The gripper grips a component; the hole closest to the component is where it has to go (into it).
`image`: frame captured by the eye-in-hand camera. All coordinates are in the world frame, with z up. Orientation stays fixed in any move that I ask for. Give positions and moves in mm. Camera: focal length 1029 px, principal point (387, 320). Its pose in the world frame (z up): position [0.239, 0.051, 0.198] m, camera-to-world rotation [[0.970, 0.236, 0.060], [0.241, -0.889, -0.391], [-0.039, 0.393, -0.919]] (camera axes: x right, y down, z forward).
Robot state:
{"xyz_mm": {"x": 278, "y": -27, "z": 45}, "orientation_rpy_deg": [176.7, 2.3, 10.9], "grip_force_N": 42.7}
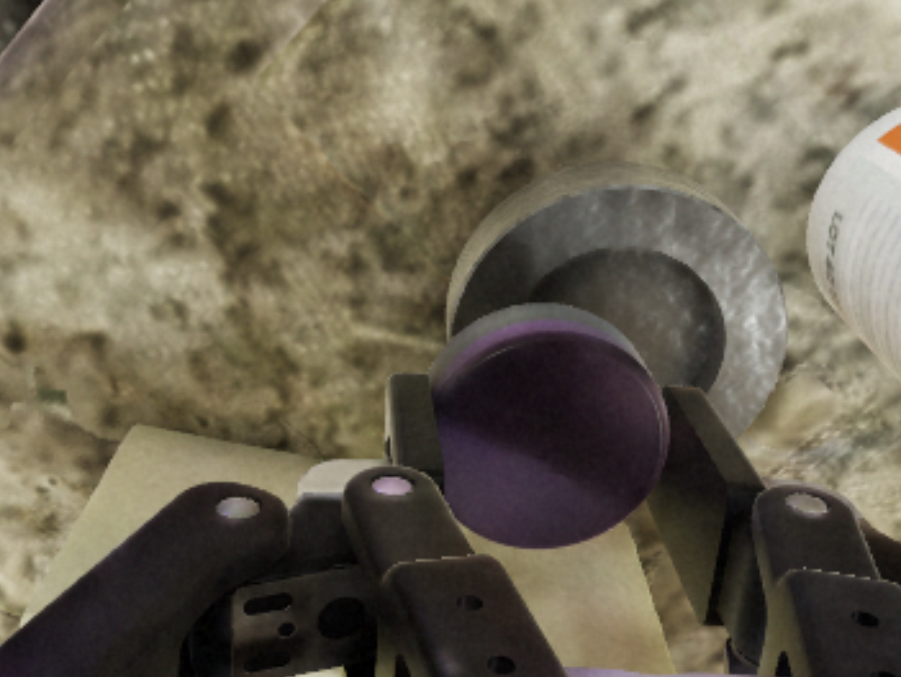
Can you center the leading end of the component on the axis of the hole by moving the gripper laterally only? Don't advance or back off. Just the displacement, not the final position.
{"x": 17, "y": 5, "z": 0}
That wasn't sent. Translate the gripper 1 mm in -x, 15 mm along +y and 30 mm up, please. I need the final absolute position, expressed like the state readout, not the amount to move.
{"x": 277, "y": -12, "z": 75}
